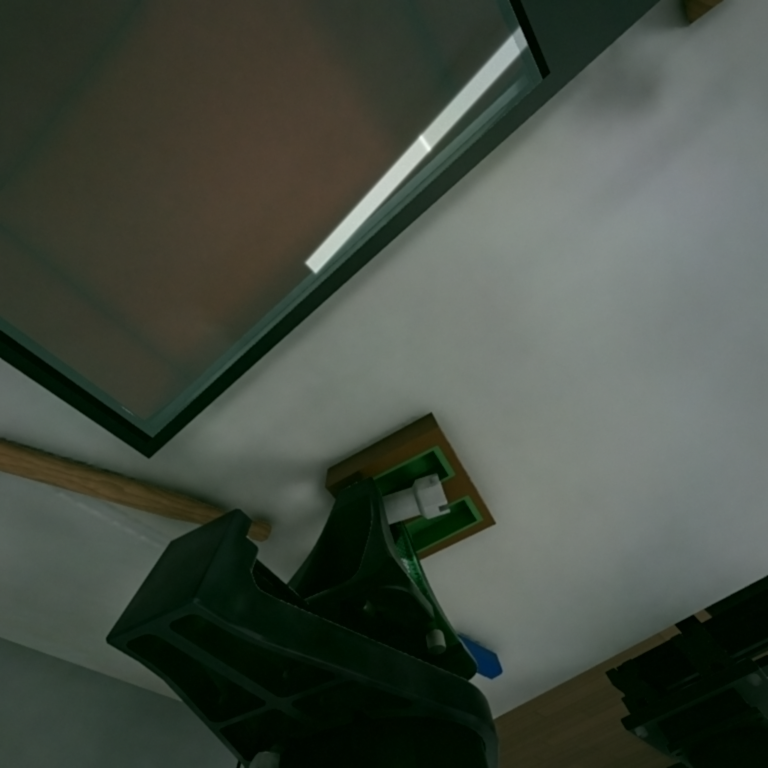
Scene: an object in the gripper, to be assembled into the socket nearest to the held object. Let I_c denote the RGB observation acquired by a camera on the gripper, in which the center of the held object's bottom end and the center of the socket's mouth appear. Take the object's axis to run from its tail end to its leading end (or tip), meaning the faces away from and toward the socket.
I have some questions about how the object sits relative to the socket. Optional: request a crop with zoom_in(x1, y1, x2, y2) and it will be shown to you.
zoom_in(310, 390, 480, 560)
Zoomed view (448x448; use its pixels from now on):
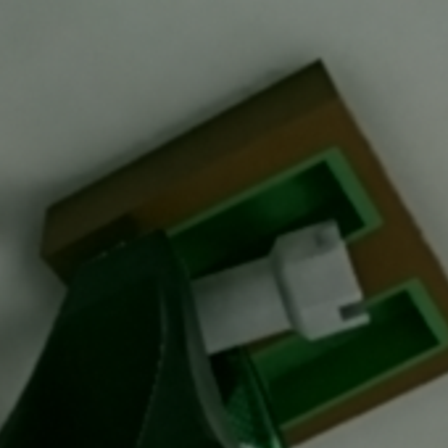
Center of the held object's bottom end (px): (238, 263)
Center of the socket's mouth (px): (253, 241)
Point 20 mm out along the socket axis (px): (269, 310)
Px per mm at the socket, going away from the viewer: 3.6
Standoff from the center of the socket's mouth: 3.4 mm
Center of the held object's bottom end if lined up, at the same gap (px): (256, 252)
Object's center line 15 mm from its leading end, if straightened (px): (248, 316)
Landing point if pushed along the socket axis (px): (236, 252)

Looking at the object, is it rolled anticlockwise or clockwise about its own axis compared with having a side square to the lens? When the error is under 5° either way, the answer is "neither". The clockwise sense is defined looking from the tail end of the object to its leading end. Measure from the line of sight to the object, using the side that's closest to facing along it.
Anticlockwise

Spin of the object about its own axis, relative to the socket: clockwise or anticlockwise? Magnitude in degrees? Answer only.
12° clockwise

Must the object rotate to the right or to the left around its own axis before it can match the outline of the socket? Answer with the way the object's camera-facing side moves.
Left

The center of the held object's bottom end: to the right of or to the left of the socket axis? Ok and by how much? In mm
4.3 mm left

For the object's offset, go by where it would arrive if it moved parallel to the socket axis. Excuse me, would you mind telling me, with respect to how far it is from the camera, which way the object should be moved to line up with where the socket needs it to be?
Nearer the camera

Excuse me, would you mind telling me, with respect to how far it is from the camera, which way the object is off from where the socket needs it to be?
Too far from the camera

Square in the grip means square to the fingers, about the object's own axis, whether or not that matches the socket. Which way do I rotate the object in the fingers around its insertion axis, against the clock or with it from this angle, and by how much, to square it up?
Against the clock, 10°
